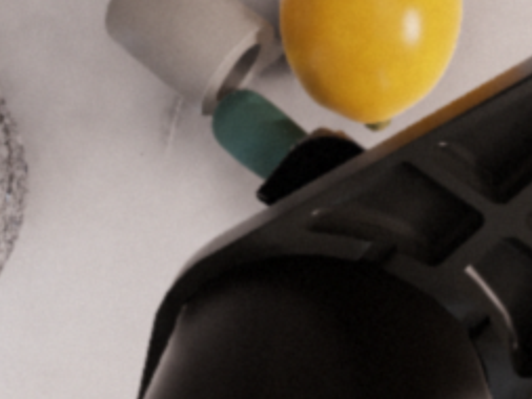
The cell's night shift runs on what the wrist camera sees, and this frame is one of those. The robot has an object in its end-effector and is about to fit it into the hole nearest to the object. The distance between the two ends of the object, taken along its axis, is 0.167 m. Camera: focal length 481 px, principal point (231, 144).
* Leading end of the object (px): (220, 103)
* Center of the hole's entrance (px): (238, 72)
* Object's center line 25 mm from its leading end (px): (271, 146)
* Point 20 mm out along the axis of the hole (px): (280, 106)
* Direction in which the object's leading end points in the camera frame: [-0.74, -0.63, 0.23]
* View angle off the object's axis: 73°
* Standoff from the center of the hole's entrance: 1.4 mm
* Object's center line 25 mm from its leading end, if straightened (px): (272, 146)
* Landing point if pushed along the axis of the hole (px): (217, 101)
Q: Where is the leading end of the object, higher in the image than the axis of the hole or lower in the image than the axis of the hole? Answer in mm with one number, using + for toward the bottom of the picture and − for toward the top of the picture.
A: +12.9
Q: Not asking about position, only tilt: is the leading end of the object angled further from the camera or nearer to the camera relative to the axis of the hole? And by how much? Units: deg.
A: Further, 2°
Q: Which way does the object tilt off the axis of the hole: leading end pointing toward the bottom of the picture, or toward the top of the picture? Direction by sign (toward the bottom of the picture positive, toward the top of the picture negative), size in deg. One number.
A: 0
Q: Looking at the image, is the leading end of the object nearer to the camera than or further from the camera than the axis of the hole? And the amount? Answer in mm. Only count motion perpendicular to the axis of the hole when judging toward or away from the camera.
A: Can't tell exactly from this view: probably between 6.0 mm nearer and 5.0 mm further. I'd look again from closer, or from another side.
